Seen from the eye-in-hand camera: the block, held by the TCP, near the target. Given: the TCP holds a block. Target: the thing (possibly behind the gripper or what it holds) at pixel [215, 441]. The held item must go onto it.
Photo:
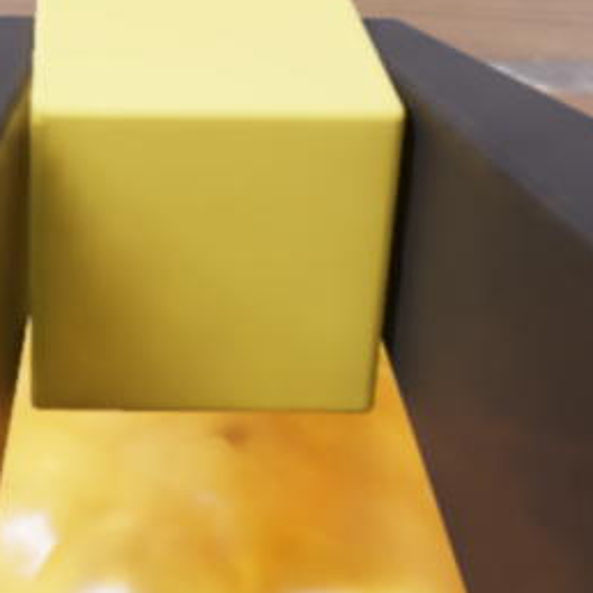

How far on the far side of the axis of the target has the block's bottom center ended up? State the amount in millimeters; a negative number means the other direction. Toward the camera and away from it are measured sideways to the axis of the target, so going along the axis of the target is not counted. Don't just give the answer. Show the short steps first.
Bottom at (188, 310), target at (215, 441)
Gap along the axis ≈ 16.4 mm
Pushed straight on, it lands at (196, 470)
Its miss has a component of 29.4 px towards the camera
Scale that way ≈ 8.62 px/mm
Offset = 29.4 / 8.62 = 3.4 mm
Final answer: -3.4
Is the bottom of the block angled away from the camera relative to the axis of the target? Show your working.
If it were straight, the block would be seen about 52° from end-on
It's seen about 54° from end-on
Its tail end leans 54 - 52 = 2° away from the camera, so its bottom points towards the camera
Final answer: No
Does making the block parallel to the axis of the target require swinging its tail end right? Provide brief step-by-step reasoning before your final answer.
Bottom at (188, 310)
20 mm back along its center line: (199, 85)
If it were straight, that would be at (177, 88)
The difference has a component of 22.0 px right
At about 13.48 px/mm, that's 22.0 / 13.48 = 1.6 mm
Its tail end leans asin(1.6 / 20) = 5° that way, so its bottom points left
Final answer: No
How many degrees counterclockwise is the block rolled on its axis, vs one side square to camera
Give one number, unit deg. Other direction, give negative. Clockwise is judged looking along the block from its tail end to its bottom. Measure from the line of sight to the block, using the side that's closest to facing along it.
6
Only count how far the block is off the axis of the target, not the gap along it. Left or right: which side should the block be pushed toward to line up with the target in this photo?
right
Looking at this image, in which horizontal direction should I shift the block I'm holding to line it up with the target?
To the right.
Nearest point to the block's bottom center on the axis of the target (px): (208, 283)
